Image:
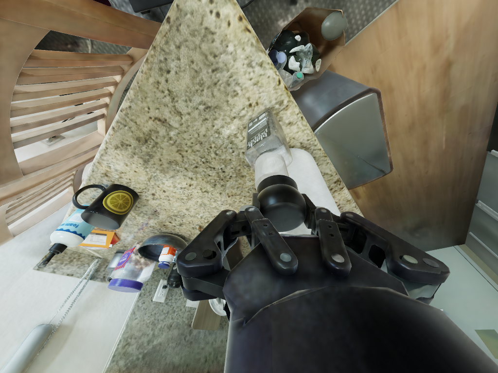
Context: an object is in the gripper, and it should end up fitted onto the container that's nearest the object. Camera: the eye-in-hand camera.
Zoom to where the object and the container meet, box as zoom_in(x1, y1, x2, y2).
zoom_in(240, 160, 340, 260)
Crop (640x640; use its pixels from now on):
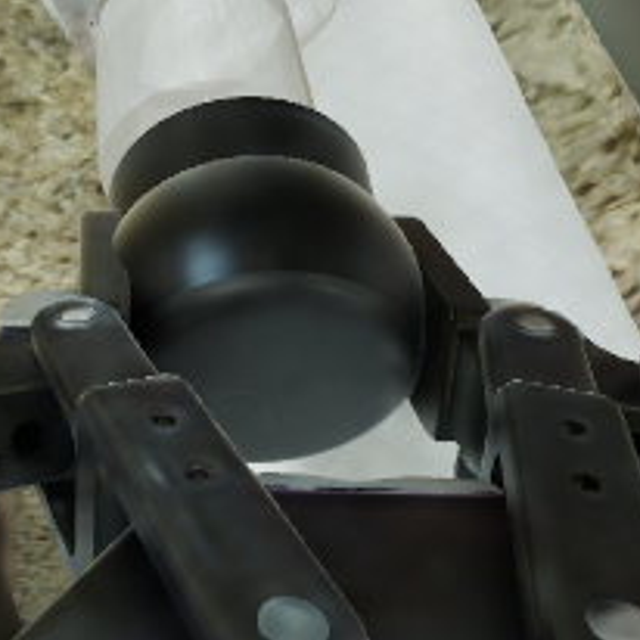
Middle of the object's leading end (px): (236, 198)
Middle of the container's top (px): (210, 166)
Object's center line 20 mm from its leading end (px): (249, 277)
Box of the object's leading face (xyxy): [108, 95, 367, 285]
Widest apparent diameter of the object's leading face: 261 px
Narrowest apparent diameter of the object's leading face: 188 px
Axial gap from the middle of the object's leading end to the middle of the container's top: 5 mm
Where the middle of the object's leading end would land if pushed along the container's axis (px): (233, 179)
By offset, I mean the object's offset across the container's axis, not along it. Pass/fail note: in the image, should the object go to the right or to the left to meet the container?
To the left
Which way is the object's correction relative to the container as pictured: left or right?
Left
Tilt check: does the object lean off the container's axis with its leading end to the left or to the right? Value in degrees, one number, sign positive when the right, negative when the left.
0
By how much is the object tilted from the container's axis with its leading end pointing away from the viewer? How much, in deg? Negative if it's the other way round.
4
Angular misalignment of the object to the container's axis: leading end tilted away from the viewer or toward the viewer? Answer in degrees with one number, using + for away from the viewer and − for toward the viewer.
4
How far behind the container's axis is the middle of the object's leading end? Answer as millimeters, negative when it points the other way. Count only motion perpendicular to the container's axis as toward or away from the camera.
4
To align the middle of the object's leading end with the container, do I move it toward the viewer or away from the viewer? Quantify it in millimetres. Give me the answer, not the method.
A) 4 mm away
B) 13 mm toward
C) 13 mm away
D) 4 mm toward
D
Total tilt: 4 deg
